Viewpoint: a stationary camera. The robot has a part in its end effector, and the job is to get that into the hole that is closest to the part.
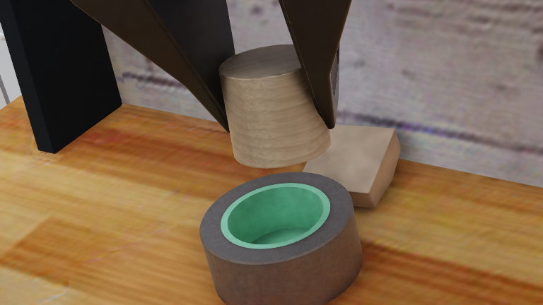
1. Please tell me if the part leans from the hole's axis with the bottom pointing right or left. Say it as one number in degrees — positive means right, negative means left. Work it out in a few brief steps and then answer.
Bottom at [282, 148]
20 mm back along its center line: [272, 88]
If it were straight, that would be at [269, 92]
The difference has a component of 4.0 px right
At about 3.29 px/mm, that's 4.0 / 3.29 = 1.2 mm
Its top leans asin(1.2 / 20) = 3° that way, so its bottom points left
Final answer: -3

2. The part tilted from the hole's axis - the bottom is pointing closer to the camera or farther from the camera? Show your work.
If it were straight, the part would be seen about 60° from end-on
It's seen about 68° from end-on
Its top leans 68 - 60 = 8° farther from the camera, so its bottom points closer to the camera
Final answer: closer

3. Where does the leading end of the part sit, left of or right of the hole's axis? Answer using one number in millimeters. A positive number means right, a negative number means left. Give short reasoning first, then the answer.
Bottom at [282, 148], hole at [275, 214]
Gap along the axis ≈ 30.9 mm
Pushed straight in, it lands at [301, 227]
Its miss has a component of 22.2 px right
Scale that way ≈ 3.04 px/mm
Offset = 22.2 / 3.04 = 7.3 mm
Final answer: +7.3

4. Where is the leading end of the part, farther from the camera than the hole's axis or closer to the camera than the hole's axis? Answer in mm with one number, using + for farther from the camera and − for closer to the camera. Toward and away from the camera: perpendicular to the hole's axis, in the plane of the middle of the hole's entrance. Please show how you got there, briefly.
Bottom at [282, 148], hole at [275, 214]
Gap along the axis ≈ 30.9 mm
Pushed straight in, it lands at [301, 227]
Its miss has a component of 18.9 px closer to the camera
Scale that way ≈ 1.7 px/mm
Offset = 18.9 / 1.7 = 11.1 mm
Final answer: -11.1
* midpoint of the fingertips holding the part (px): [279, 115]
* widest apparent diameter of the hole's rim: 98 px
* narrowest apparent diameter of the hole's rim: 54 px
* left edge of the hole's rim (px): [227, 226]
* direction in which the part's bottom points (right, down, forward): [0.15, 0.91, 0.38]
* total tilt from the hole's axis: 9 degrees
